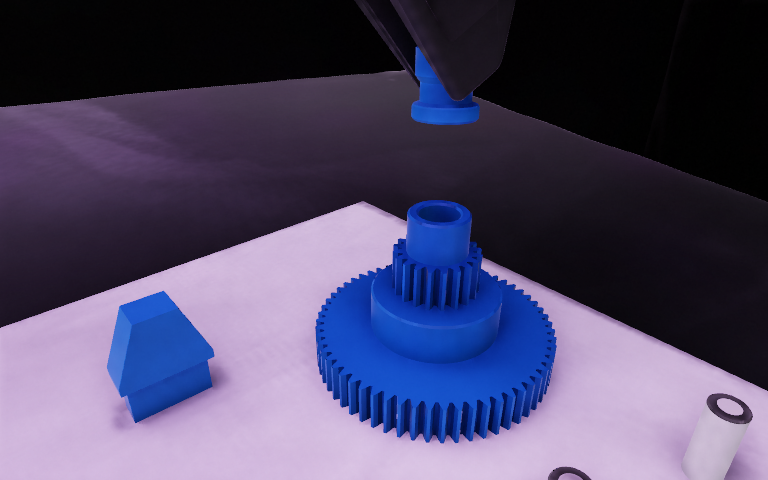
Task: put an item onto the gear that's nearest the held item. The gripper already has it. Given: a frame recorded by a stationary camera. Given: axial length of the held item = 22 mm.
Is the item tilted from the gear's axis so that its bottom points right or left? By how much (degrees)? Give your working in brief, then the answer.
Bottom at (444, 119)
10 mm back along its center line: (447, 70)
If it were straight, that would be at (447, 71)
The difference has a component of 0.7 px left
At about 4.83 px/mm, that's 0.7 / 4.83 = 0.1 mm
Its upper end leans asin(0.1 / 10) = 1° that way, so its bottom points right
So: right, 1 deg
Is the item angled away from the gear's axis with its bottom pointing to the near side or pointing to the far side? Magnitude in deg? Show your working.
If it were straight, the item would be seen about 75° from end-on
It's seen about 81° from end-on
Its upper end leans 81 - 75 = 6° to the far side, so its bottom points to the near side
So: near side, 6 deg
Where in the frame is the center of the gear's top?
(439, 212)
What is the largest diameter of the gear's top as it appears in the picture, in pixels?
65 px
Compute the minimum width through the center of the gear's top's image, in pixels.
27 px
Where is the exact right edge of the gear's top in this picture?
(472, 214)
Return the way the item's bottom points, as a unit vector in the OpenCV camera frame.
[-0.01, 0.92, 0.38]
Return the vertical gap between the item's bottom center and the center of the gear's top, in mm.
22.2 mm
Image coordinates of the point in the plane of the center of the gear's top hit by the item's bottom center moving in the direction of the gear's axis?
(438, 212)
